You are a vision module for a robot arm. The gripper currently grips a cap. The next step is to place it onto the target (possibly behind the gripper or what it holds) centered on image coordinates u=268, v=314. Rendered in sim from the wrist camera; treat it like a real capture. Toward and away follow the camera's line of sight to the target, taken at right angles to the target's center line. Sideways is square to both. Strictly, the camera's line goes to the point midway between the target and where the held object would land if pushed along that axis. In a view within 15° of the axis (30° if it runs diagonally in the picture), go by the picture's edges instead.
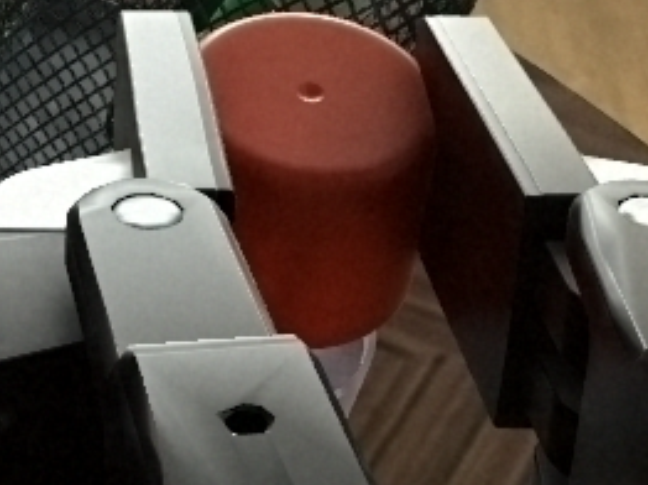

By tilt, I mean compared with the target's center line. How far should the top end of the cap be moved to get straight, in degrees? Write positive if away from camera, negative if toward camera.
-4°
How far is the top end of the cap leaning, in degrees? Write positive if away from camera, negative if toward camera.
+4°
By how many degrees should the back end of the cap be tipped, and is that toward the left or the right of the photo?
7°, toward the right.
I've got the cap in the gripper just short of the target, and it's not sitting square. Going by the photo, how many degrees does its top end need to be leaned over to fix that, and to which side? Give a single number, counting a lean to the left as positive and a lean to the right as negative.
-7°
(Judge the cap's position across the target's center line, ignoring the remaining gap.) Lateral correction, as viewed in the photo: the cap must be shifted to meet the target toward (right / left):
Right
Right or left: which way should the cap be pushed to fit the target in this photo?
It should be pushed to the right.
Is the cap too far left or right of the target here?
left
